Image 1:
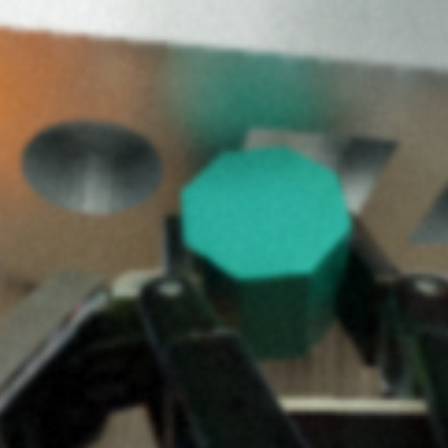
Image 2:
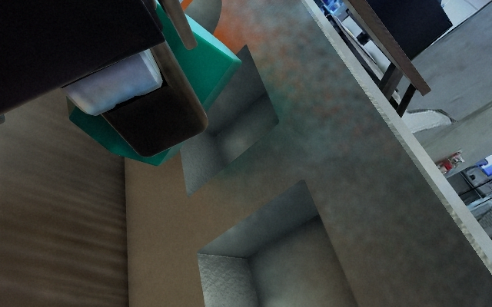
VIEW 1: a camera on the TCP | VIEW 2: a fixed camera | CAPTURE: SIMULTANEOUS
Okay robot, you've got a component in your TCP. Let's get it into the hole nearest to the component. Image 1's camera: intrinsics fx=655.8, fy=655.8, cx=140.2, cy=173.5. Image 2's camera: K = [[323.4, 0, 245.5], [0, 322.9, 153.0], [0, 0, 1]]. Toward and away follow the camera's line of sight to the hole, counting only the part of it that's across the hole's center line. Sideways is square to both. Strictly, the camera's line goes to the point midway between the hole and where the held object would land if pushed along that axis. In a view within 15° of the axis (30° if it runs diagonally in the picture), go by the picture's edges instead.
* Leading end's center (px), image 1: (256, 199)
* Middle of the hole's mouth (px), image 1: (301, 188)
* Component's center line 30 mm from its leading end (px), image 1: (270, 297)
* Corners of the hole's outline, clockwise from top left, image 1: (249, 127), (400, 141), (343, 237), (217, 227)
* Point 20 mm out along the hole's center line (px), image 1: (312, 250)
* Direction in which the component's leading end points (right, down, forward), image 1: [0.00, -0.75, 0.66]
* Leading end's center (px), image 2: (199, 100)
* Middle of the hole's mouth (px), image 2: (217, 119)
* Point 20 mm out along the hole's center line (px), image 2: (166, 95)
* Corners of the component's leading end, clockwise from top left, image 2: (223, 43), (245, 64), (176, 158), (162, 130)
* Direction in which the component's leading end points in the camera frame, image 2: [0.67, 0.28, 0.69]
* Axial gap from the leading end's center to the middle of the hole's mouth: 2.3 mm
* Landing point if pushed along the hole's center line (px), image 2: (204, 103)
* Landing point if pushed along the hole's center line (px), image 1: (255, 192)
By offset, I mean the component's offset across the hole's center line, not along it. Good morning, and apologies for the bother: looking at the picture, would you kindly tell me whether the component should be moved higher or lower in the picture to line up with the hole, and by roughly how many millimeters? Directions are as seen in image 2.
Lower, by 3.2 mm
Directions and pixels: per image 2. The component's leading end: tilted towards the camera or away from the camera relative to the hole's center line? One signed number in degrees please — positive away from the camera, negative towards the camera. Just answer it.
1
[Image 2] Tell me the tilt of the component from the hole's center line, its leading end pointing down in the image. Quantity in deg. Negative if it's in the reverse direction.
0
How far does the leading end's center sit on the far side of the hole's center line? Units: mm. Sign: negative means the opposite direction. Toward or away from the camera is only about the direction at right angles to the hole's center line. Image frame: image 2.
11.6
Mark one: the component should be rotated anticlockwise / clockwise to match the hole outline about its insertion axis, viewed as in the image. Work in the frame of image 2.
clockwise
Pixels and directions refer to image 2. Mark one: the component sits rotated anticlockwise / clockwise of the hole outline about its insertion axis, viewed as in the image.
anticlockwise
